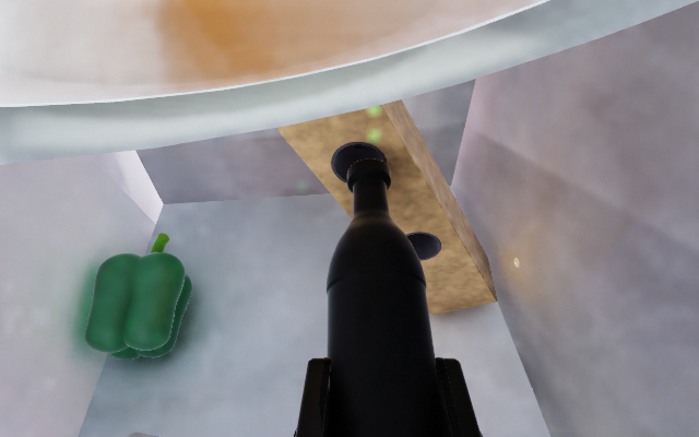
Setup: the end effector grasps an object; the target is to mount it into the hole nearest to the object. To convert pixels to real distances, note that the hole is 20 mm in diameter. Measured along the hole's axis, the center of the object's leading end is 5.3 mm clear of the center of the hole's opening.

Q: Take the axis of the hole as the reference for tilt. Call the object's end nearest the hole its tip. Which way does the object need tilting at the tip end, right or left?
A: Right

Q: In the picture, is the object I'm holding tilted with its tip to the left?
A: Yes

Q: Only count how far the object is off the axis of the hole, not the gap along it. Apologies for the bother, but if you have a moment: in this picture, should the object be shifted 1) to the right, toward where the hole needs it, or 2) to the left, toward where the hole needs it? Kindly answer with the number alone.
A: 2

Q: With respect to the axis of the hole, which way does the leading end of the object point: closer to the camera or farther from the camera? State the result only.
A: closer

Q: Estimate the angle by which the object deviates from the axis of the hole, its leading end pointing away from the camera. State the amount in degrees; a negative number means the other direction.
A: -9

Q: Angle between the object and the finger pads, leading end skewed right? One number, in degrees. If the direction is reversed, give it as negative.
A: -2

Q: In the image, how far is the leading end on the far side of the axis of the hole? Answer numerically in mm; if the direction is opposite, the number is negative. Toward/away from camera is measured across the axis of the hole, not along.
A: -1

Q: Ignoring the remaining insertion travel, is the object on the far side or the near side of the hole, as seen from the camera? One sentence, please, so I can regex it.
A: It is on the near side.
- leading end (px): (368, 171)
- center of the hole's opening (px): (358, 165)
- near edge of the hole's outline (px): (360, 144)
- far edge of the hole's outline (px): (357, 183)
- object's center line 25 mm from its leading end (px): (371, 225)
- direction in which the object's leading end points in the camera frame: [-0.02, -0.83, 0.56]
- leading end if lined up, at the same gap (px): (358, 173)
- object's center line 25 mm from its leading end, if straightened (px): (365, 218)
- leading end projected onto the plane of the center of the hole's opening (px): (368, 163)
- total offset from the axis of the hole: 4 mm
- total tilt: 11 deg
